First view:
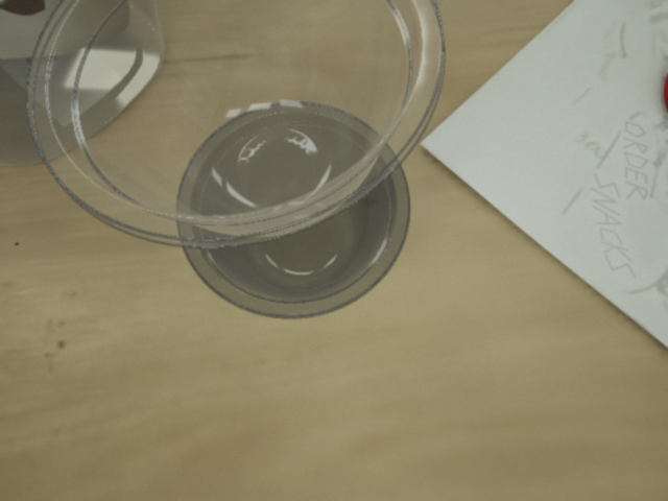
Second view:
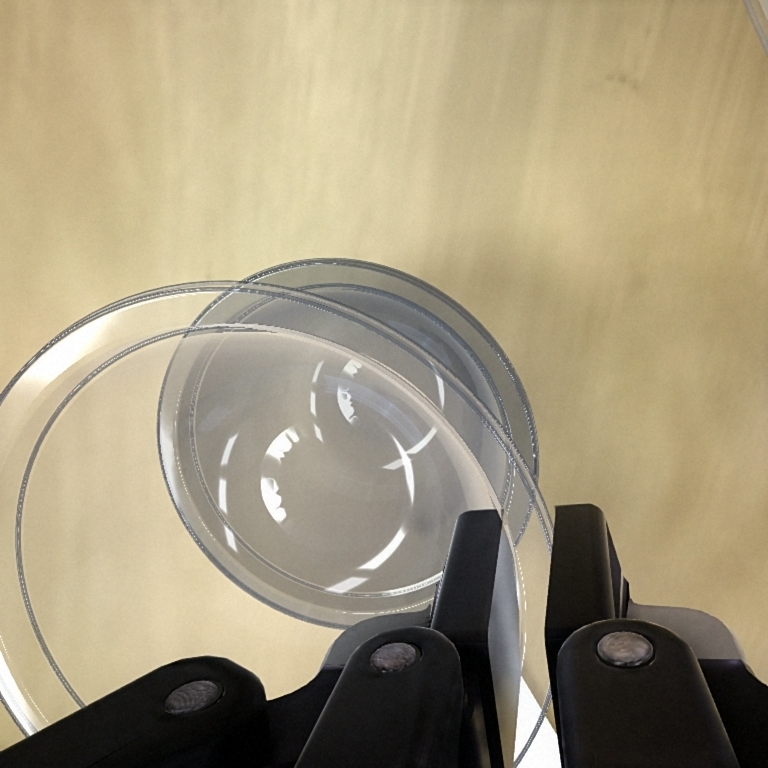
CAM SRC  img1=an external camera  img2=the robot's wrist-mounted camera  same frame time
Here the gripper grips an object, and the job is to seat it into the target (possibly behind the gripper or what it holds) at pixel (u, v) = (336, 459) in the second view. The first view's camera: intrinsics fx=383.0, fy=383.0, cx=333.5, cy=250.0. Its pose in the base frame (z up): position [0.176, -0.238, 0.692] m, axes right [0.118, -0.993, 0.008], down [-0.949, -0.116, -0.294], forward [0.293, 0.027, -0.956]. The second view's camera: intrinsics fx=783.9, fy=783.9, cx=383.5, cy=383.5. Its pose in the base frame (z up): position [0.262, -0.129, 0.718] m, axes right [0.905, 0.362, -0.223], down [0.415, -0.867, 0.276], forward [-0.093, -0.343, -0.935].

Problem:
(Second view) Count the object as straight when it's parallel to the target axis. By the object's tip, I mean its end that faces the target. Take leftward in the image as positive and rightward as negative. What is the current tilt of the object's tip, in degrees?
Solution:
2°
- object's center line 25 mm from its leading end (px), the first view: (261, 122)
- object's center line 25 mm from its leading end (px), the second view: (293, 530)
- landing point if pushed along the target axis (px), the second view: (353, 450)
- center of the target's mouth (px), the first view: (293, 199)
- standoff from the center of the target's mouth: 21.4 mm
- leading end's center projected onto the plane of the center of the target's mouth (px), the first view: (285, 191)
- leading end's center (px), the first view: (278, 165)
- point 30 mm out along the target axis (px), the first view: (285, 161)
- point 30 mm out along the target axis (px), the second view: (295, 511)
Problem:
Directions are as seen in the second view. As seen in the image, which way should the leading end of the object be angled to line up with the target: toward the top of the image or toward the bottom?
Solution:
top
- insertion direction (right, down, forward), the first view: [-0.01, 0.29, 0.96]
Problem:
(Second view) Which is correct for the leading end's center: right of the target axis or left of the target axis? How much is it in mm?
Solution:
4.4 mm right
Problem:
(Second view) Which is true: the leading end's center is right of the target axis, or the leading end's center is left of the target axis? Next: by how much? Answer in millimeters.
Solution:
4.4 mm right
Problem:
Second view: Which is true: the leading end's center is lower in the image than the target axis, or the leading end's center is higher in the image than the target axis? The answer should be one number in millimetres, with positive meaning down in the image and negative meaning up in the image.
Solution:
-2.6
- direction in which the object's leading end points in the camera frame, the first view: [0.07, 0.31, 0.95]
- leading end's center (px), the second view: (327, 485)
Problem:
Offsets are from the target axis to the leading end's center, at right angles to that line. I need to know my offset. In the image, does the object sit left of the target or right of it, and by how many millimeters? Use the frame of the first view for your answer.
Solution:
Left of it, 2.7 mm
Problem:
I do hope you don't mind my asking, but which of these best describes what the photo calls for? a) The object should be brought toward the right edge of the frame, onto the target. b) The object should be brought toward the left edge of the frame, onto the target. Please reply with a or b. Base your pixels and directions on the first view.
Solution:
a
